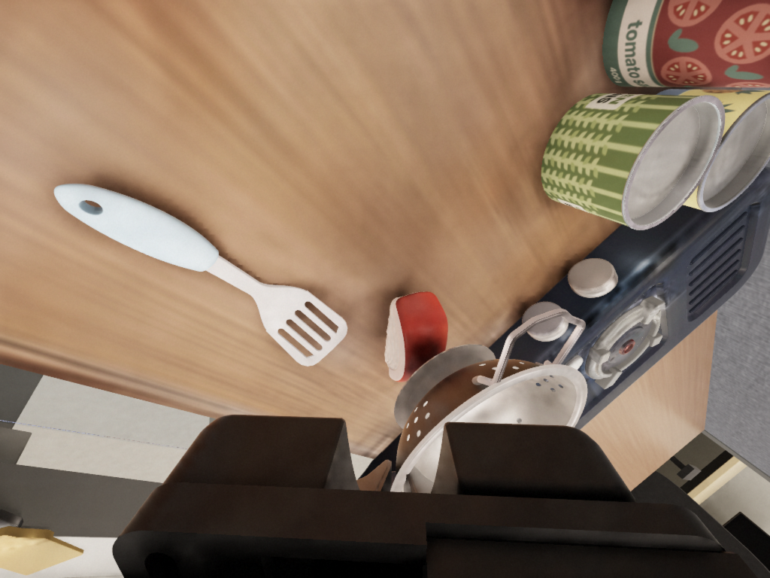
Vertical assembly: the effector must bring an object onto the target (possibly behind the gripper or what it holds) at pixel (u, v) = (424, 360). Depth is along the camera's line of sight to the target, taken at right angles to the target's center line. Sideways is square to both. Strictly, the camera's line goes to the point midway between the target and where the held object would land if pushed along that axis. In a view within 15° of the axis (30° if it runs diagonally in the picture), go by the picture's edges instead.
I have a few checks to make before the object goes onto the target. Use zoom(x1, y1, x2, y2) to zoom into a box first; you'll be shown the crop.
zoom(340, 320, 500, 480)
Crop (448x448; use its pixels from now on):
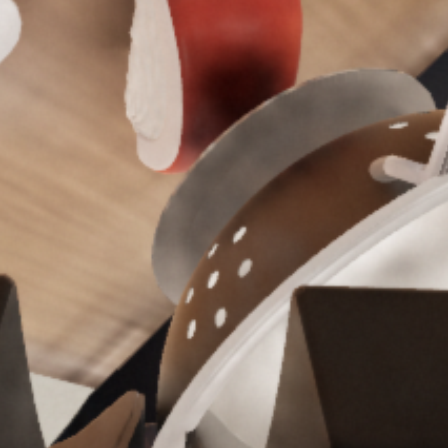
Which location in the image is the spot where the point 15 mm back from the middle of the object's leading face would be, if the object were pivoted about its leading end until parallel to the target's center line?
(347, 260)
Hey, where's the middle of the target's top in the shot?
(236, 113)
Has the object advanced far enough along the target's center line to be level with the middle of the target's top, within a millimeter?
no
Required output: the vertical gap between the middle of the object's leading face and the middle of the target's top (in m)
0.020 m
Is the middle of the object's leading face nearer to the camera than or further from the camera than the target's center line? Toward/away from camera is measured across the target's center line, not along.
further
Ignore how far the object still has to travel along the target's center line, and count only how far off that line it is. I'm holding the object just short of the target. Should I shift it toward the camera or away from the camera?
I should shift it toward the camera.
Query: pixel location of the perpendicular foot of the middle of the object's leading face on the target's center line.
(290, 187)
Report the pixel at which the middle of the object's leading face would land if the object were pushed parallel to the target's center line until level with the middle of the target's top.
(245, 123)
